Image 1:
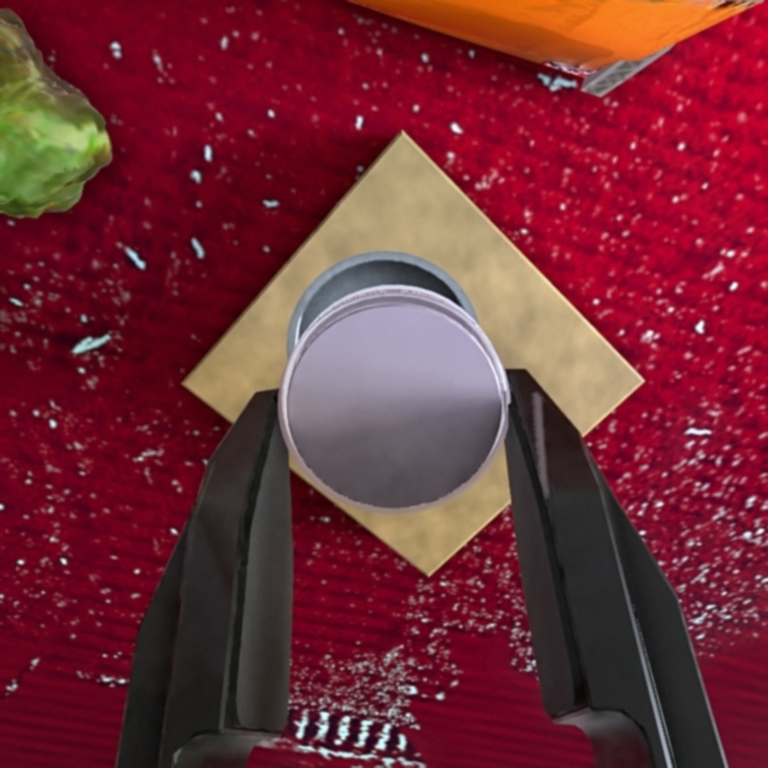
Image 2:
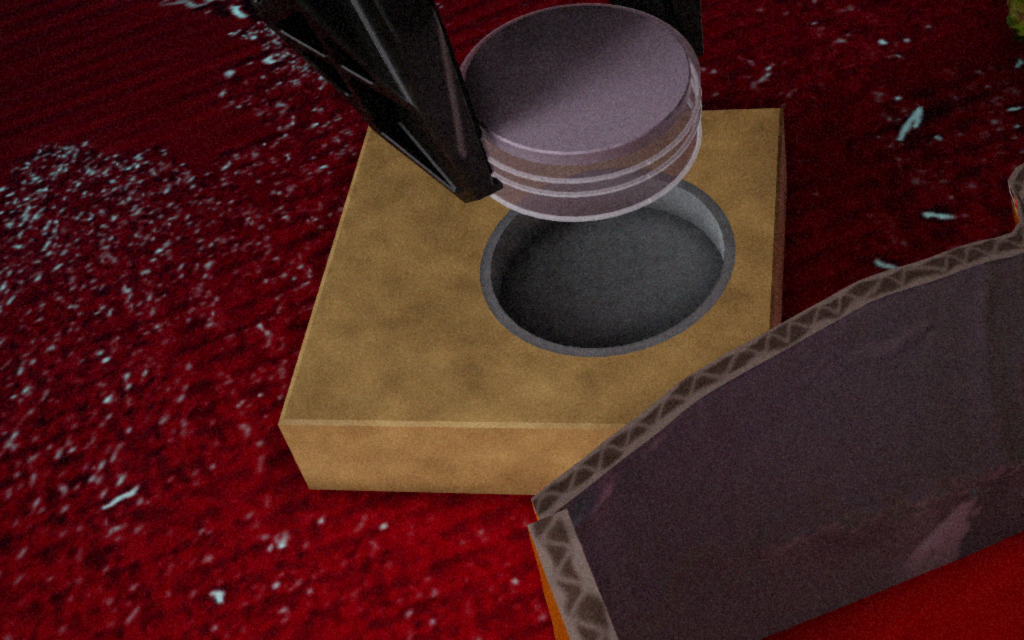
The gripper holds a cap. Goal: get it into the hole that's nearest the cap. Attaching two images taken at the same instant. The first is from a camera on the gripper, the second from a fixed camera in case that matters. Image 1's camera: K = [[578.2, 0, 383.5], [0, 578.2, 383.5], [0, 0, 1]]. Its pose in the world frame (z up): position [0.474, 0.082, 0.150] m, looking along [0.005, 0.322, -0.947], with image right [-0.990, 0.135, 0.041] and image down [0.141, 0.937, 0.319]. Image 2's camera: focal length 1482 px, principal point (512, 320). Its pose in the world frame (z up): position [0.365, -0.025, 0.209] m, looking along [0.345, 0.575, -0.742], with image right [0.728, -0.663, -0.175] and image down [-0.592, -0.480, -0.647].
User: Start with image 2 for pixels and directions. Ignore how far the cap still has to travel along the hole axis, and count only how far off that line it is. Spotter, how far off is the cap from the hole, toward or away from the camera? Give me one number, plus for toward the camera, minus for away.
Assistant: +0.7 mm

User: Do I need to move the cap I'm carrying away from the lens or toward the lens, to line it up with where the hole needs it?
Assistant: I need to move it away from the lens.

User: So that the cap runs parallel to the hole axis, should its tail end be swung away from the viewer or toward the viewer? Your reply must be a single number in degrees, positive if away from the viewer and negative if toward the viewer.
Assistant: 0.5

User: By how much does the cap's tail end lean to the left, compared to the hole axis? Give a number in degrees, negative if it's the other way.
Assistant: -4.1
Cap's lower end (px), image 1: (393, 388)
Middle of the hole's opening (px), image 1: (384, 350)
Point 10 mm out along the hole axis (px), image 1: (386, 362)
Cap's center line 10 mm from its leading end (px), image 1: (393, 405)
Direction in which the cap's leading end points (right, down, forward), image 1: [0.02, -0.28, 0.96]
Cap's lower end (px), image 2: (582, 140)
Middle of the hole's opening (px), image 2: (605, 257)
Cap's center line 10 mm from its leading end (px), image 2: (577, 92)
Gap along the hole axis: 28.4 mm
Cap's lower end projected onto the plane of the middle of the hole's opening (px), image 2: (604, 260)
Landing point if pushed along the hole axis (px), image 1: (386, 348)
